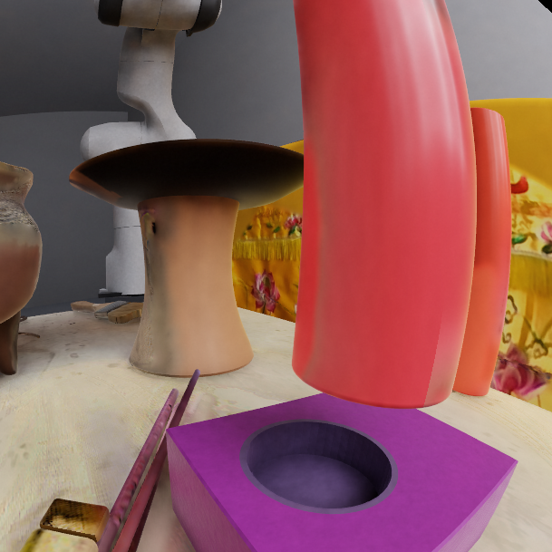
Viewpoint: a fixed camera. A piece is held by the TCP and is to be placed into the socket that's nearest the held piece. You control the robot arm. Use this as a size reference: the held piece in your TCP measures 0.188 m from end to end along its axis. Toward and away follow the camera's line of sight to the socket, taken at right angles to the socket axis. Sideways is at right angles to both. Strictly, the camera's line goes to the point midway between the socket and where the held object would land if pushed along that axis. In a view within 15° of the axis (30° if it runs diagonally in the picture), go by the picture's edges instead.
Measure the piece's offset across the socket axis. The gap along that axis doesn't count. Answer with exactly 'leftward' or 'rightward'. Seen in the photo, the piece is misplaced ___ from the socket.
rightward
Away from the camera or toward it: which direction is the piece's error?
Toward the camera.
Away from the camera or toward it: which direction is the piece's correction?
Away from the camera.
